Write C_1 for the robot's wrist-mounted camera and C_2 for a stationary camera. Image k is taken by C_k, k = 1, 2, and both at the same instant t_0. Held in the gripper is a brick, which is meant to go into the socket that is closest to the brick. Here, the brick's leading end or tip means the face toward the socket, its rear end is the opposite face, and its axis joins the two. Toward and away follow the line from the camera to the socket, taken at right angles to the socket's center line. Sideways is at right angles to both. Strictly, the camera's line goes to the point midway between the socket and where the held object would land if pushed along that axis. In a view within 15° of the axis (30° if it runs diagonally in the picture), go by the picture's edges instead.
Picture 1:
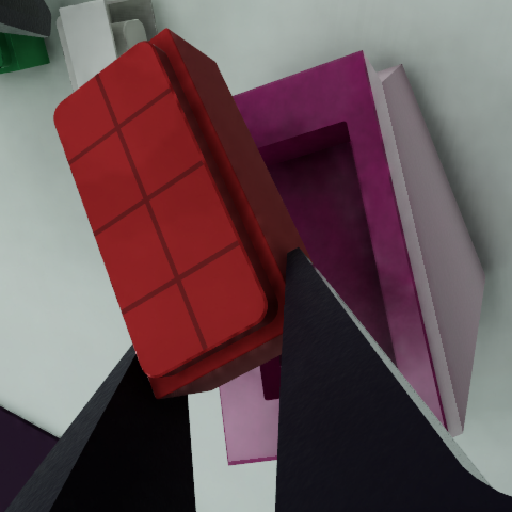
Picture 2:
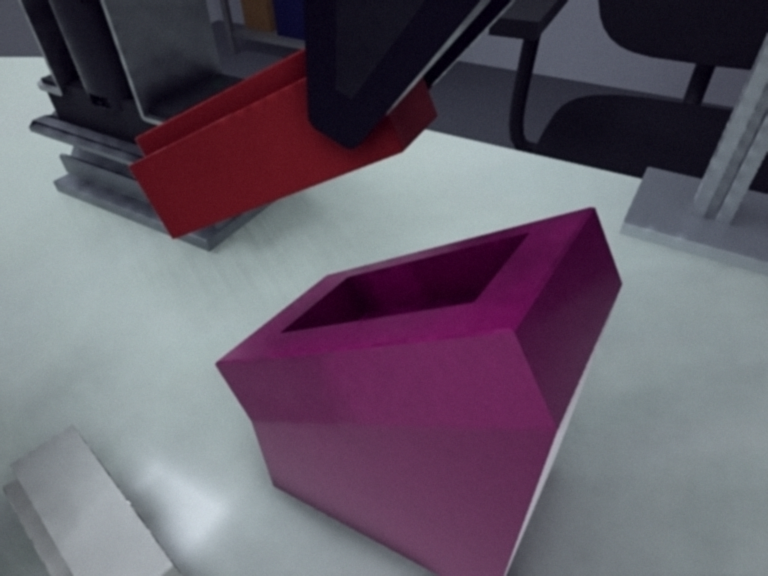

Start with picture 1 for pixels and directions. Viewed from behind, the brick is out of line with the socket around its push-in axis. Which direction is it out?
Counterclockwise
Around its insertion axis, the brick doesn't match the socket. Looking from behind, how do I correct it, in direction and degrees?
Clockwise by 15°
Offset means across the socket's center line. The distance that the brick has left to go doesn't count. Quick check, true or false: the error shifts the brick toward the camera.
False
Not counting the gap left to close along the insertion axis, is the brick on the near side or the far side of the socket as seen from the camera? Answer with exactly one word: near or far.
far
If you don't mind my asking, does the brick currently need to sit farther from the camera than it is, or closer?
closer
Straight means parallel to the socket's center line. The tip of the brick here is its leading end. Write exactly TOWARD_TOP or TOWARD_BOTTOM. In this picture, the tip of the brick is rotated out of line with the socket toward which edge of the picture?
TOWARD_TOP
